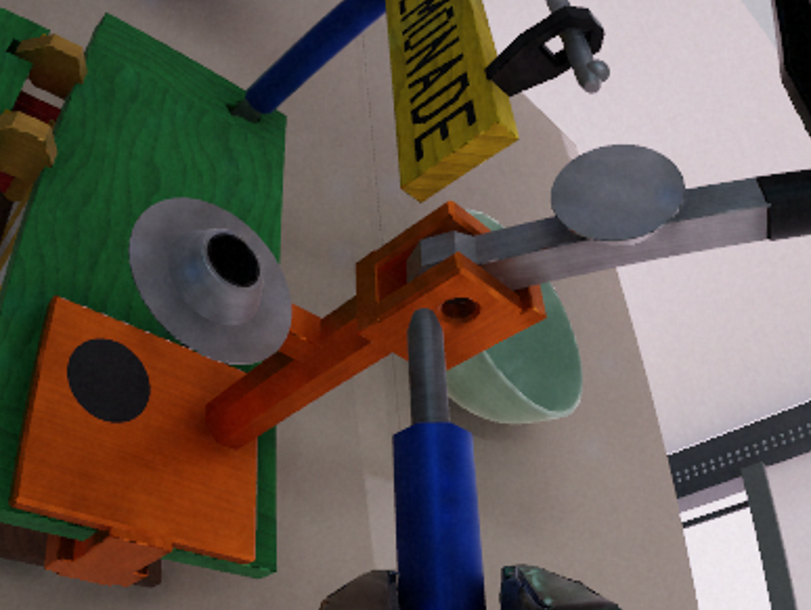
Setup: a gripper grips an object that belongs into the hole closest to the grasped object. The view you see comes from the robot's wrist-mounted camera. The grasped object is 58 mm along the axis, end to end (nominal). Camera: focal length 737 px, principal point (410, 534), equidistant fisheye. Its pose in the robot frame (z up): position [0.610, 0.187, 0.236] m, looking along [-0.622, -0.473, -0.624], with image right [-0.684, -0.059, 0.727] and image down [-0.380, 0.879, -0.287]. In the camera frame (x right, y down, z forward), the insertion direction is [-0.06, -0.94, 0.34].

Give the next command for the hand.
Shift the object 6 mm right and 9 mm to the far side. Then push it straight in.
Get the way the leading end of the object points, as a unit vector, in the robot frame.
[0.17, -0.98, 0.02]
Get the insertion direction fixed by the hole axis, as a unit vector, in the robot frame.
[0.19, -0.98, 0.02]
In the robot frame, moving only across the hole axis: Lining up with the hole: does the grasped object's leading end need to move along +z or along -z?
-z
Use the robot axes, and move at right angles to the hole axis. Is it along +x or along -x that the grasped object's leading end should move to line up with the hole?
-x
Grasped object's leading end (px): (423, 313)
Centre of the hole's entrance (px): (458, 310)
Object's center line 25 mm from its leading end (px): (431, 443)
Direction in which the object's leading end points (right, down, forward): [-0.04, -0.94, 0.34]
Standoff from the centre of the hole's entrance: 7 mm
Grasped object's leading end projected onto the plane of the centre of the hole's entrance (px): (420, 282)
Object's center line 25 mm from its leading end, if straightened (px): (434, 444)
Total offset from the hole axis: 11 mm
